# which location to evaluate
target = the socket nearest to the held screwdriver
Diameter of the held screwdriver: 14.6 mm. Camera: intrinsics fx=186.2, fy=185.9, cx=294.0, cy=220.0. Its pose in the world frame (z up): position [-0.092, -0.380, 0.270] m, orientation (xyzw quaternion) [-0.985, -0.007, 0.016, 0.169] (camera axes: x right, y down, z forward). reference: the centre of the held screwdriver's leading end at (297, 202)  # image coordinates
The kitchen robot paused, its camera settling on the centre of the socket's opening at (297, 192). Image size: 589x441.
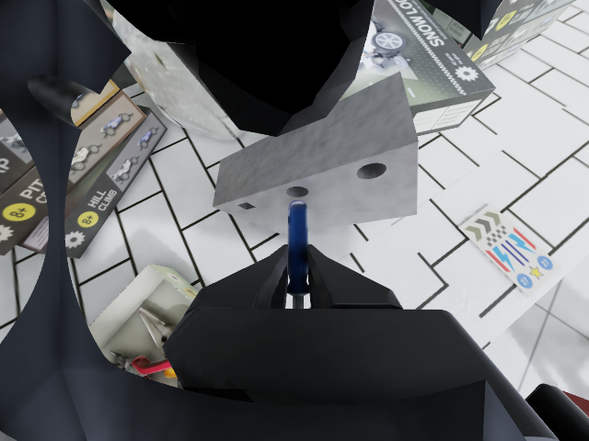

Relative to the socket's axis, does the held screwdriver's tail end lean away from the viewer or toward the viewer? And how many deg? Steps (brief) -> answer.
If it were straight, the held screwdriver would be seen about 65° from end-on
It's seen about 61° from end-on
Its tail end leans 65 - 61 = 4° toward the viewer, so its leading end points away from the viewer
So: toward, 4 deg
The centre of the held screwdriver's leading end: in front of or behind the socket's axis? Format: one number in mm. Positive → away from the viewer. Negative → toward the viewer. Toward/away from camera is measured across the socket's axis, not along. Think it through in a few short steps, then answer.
Leading end at (297, 202), socket at (297, 192)
Gap along the axis ≈ 3.5 mm
Pushed straight in, it lands at (297, 197)
Its miss has a component of 5.7 px away from the viewer
Scale that way ≈ 0.63 px/mm
Offset = 5.7 / 0.63 = 9.0 mm
So: 9.0
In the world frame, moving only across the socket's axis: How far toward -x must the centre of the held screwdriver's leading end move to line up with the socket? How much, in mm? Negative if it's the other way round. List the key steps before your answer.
Move to the right ≈ -0.4 mm, along [1.00, 0.00, -0.02]
Move away from the viewer ≈ -9.1 mm, along [-0.02, 0.00, -1.00]
x: -0.4 × 1.0 + -9.1 × -0.02 = -0.2 mm
So: 0.2
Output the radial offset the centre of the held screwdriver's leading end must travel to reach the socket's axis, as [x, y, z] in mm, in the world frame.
[-0.3, 0.0, 9.1]
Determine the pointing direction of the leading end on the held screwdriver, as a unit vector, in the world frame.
[-0.02, 1.00, -0.07]
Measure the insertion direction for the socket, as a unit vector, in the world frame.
[0.00, 1.00, 0.00]
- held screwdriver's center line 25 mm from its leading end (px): (297, 233)
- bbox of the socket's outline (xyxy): [286, 186, 308, 197]
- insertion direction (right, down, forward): [0.01, -0.94, 0.33]
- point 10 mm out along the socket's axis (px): (297, 204)
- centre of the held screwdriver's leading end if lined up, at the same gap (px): (297, 196)
